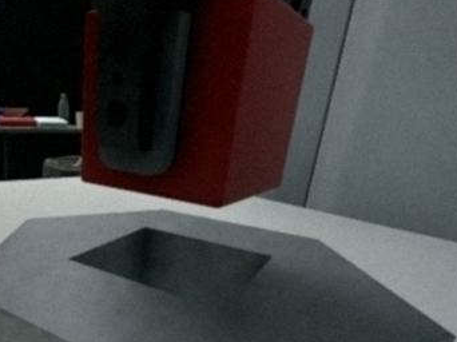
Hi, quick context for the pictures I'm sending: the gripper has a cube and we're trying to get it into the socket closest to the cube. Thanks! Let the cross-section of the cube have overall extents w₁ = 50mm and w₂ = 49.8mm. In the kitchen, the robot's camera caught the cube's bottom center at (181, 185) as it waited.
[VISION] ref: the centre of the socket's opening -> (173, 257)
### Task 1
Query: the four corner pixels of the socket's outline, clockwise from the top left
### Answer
(66, 259), (145, 226), (272, 256), (223, 311)
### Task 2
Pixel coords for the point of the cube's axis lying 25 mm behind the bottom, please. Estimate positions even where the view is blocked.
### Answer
(191, 107)
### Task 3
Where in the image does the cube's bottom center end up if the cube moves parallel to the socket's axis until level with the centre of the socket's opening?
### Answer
(173, 251)
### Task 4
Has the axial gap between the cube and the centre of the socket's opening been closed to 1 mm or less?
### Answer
no
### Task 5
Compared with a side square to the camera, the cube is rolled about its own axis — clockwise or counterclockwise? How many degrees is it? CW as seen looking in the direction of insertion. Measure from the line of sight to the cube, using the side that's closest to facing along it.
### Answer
28 deg clockwise
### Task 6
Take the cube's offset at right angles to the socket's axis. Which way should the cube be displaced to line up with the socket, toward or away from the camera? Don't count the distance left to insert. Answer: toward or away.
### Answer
toward
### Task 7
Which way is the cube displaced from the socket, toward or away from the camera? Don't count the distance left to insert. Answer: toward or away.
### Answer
away
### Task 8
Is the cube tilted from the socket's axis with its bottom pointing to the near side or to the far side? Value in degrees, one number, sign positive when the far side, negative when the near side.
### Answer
0
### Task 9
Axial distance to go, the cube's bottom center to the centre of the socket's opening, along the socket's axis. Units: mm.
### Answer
24.2 mm
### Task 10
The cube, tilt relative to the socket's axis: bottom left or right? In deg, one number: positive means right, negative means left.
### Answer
0
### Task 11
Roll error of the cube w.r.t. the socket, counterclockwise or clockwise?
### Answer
clockwise
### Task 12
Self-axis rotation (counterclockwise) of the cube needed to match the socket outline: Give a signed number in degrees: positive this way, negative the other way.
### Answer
+5
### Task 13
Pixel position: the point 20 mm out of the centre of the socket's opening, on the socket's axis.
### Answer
(180, 201)
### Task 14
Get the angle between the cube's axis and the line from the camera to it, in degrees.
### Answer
81
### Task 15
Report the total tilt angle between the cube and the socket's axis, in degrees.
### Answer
0
